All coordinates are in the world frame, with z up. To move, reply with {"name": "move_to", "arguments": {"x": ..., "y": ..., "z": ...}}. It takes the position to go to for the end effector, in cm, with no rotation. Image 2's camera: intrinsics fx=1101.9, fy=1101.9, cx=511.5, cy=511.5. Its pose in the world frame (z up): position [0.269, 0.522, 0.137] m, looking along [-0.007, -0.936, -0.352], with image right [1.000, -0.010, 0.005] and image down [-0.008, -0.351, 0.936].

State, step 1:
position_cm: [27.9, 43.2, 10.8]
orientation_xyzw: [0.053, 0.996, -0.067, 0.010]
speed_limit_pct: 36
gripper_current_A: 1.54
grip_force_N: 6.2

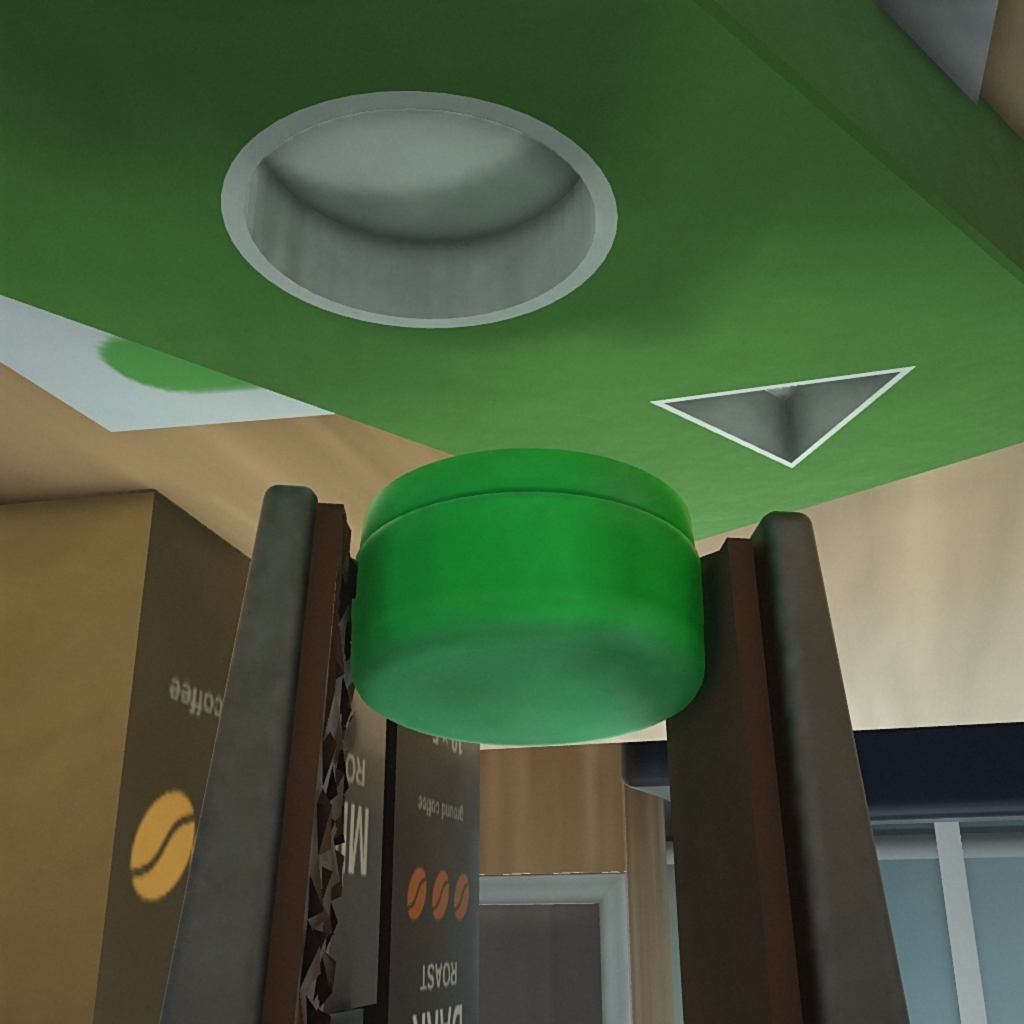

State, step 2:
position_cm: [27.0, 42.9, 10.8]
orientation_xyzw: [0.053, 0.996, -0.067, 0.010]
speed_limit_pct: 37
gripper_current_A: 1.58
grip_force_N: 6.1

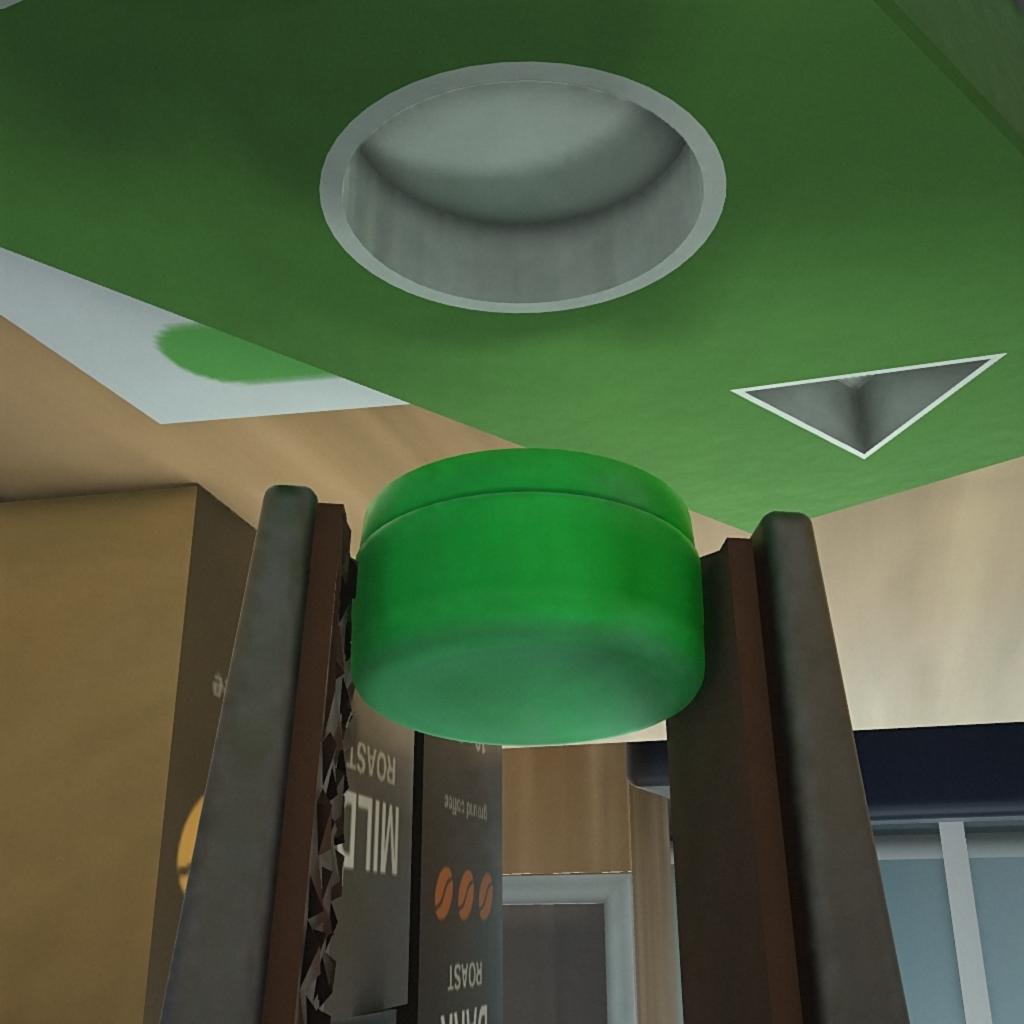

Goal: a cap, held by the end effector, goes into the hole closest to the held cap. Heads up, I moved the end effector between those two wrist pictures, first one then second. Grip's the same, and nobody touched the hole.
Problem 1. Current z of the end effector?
10.8 cm
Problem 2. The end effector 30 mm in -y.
{"name": "move_to", "arguments": {"x": 27.0, "y": 39.9, "z": 10.8}}
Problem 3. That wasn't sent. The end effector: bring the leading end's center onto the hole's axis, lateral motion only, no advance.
{"name": "move_to", "arguments": {"x": 27.0, "y": 44.2, "z": 10.8}}
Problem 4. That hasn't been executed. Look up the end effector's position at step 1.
[27.9, 43.2, 10.8]
